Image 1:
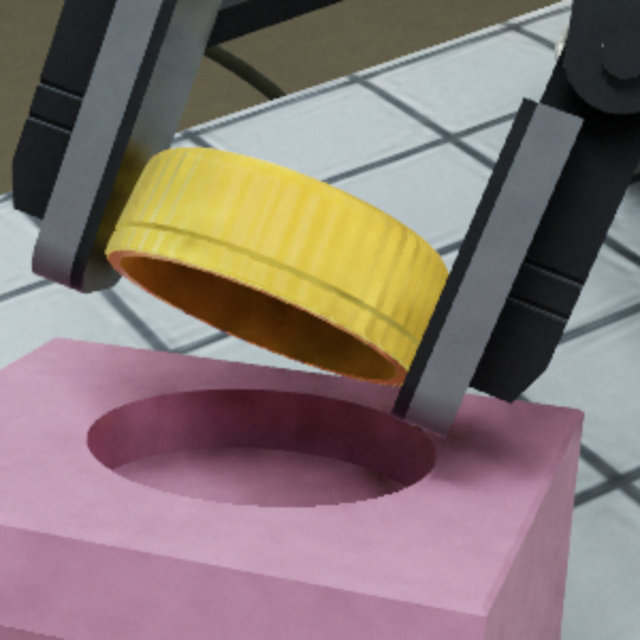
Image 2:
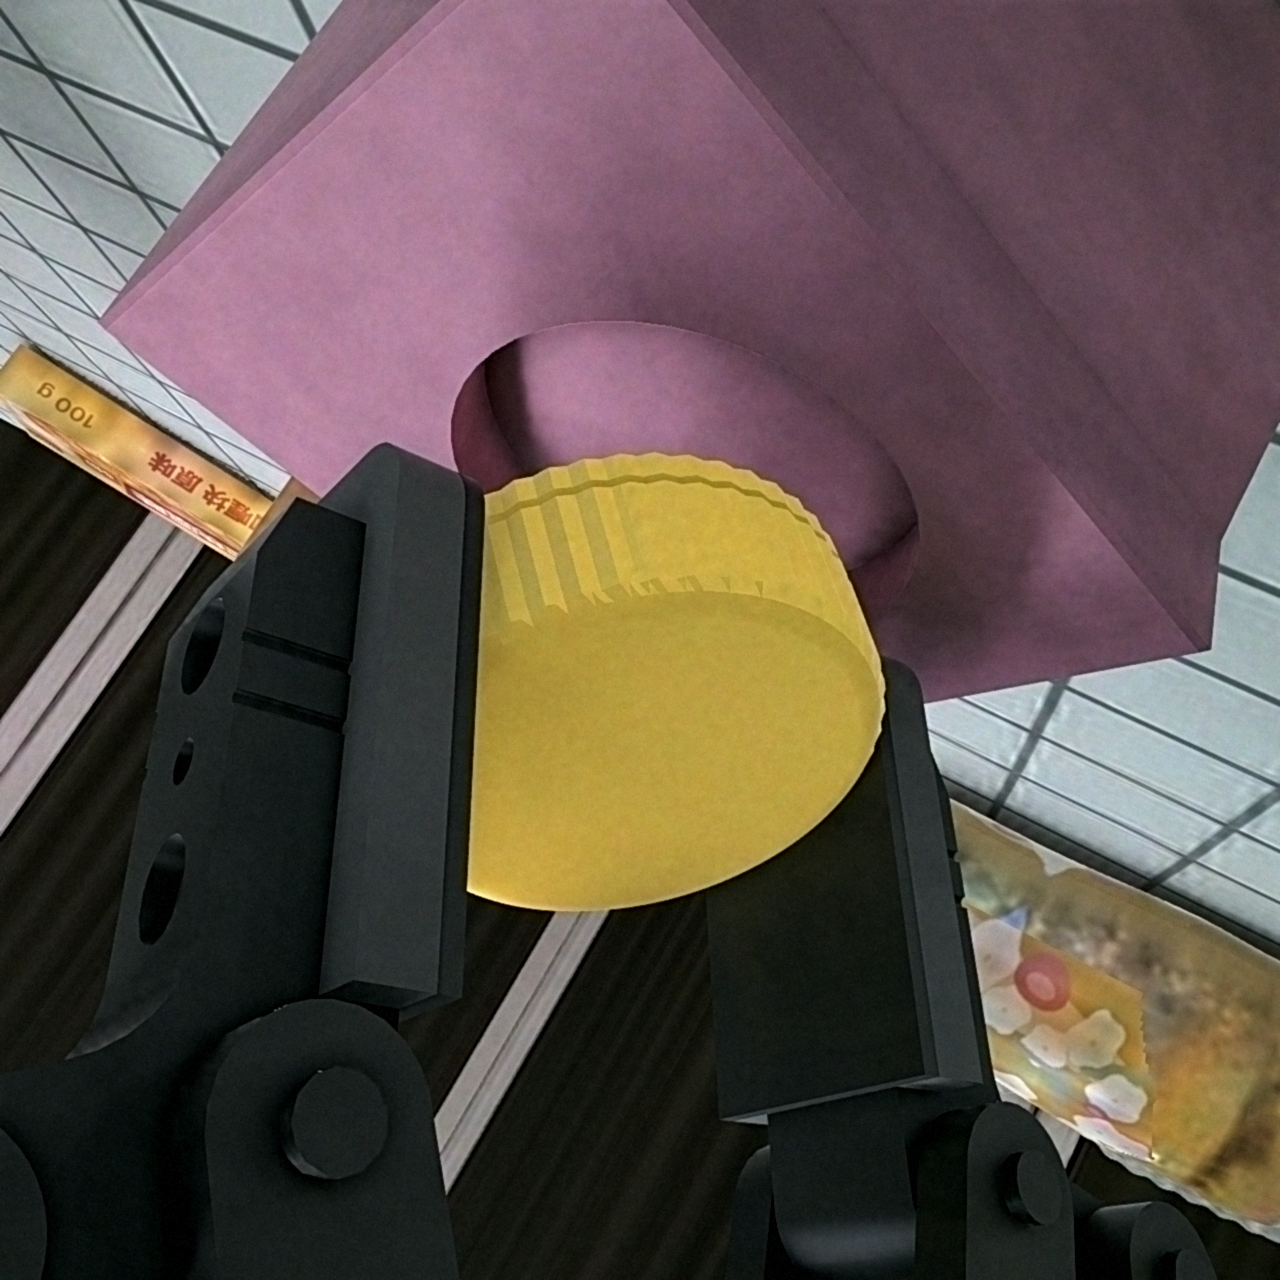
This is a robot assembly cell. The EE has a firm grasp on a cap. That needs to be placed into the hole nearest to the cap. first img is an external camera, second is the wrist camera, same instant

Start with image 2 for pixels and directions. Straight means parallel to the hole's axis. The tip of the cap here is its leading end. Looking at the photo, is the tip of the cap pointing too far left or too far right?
It's pointing too far left.

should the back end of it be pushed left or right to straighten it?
left

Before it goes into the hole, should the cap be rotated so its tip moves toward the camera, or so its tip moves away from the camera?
It should be rotated so its tip moves toward the camera.

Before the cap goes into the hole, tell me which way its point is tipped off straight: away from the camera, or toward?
Away

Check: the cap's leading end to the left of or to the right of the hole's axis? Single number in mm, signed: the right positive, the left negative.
-1.2
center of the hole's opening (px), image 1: (259, 441)
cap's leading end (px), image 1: (256, 319)
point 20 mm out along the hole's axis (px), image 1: (268, 282)
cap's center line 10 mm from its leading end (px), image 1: (288, 243)
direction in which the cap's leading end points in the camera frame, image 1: [-0.39, 0.92, -0.07]
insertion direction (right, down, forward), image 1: [-0.01, 0.95, 0.32]
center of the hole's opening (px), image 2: (677, 506)
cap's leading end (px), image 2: (609, 645)
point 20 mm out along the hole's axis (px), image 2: (606, 695)
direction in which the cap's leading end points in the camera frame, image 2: [-0.21, -0.71, 0.67]
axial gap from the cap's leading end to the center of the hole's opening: 15.5 mm
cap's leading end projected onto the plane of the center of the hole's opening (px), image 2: (664, 502)
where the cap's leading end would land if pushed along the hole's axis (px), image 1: (250, 442)

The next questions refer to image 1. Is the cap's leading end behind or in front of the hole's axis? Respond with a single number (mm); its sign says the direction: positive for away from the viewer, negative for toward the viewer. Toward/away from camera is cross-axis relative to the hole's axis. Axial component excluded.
-0.5
